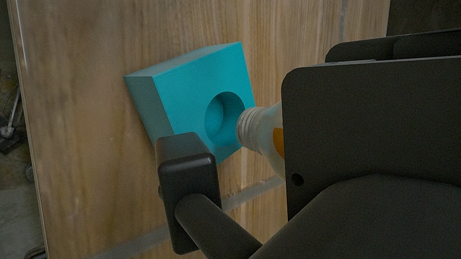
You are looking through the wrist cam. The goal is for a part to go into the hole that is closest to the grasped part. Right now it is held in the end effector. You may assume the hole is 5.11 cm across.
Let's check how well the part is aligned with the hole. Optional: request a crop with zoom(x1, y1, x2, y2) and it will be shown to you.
zoom(180, 60, 320, 200)
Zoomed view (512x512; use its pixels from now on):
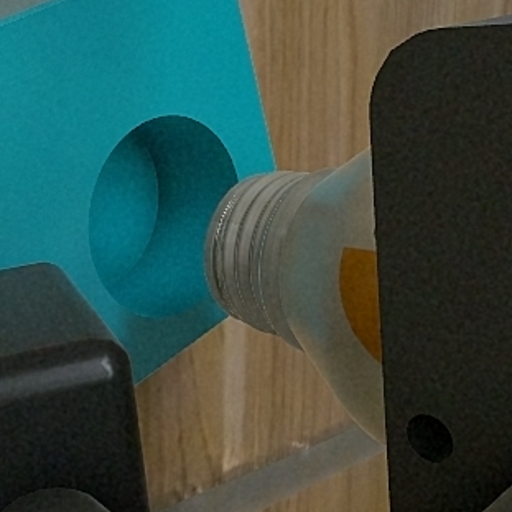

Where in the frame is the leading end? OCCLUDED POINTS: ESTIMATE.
(257, 248)

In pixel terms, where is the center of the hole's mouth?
(170, 218)

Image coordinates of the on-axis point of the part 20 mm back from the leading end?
(327, 261)

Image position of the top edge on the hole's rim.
(189, 117)

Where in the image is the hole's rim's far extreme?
(238, 231)

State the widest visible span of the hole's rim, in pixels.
203

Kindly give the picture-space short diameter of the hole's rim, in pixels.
150

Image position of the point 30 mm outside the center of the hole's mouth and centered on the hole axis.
(258, 233)

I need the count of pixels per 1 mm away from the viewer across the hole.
2.9

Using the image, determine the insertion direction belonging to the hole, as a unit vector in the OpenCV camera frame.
[-0.68, -0.15, 0.72]

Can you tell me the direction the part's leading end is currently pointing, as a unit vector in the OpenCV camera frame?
[-0.65, -0.14, 0.74]

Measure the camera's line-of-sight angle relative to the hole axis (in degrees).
43

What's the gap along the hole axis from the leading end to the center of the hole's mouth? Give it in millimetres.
33.5 mm

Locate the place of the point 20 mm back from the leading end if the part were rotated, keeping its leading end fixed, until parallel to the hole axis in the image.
(329, 262)

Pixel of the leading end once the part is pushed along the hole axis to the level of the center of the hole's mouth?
(157, 228)

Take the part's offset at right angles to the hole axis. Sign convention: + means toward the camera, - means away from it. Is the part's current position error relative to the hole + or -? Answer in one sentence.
The error is +.

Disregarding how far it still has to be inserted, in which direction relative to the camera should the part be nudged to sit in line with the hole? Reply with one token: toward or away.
away

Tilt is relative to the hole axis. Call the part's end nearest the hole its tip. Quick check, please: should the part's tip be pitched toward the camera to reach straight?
Yes

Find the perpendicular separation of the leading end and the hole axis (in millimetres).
4.7

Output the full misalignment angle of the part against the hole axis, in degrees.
2
